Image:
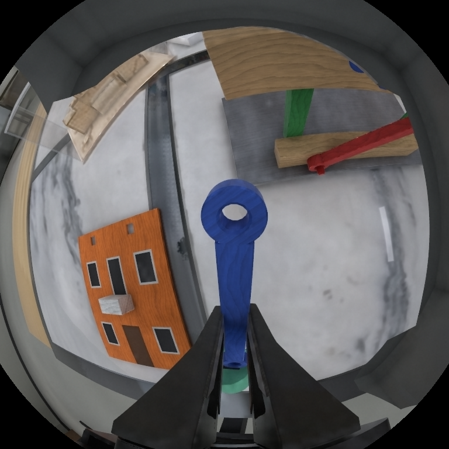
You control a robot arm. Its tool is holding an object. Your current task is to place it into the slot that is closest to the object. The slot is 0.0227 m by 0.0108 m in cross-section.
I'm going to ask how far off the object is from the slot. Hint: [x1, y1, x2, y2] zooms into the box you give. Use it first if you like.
[180, 290, 280, 390]
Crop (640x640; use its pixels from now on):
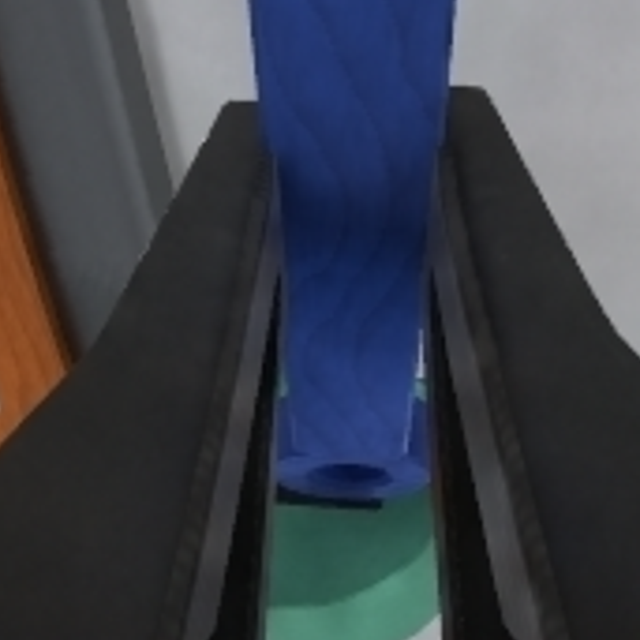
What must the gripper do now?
Swing the object's back end 5.4° to the left and 6.0° away from the viewer, pivoting on its leading end. Twist it 4.5° clockwise, as seen from its back end. Move the object 0.0070 m to the left and 0.0042 m away from the viewer. Then slide it straight in.
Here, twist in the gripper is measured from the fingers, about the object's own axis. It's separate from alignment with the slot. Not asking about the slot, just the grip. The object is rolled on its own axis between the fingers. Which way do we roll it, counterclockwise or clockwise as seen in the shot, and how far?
Counterclockwise, 3.0°
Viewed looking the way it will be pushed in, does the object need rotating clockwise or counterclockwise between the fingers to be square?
counterclockwise
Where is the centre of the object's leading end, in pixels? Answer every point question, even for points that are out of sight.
(351, 469)
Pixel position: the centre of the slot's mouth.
(297, 469)
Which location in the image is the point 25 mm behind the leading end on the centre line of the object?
(351, 408)
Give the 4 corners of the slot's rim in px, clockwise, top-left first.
(227, 431), (381, 442), (372, 506), (213, 492)
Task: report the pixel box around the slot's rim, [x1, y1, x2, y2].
[213, 431, 381, 506]
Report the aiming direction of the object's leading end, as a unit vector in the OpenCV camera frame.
[0.04, 0.89, 0.46]
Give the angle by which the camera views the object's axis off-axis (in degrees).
18.9
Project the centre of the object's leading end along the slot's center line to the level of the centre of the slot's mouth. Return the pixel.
(353, 476)
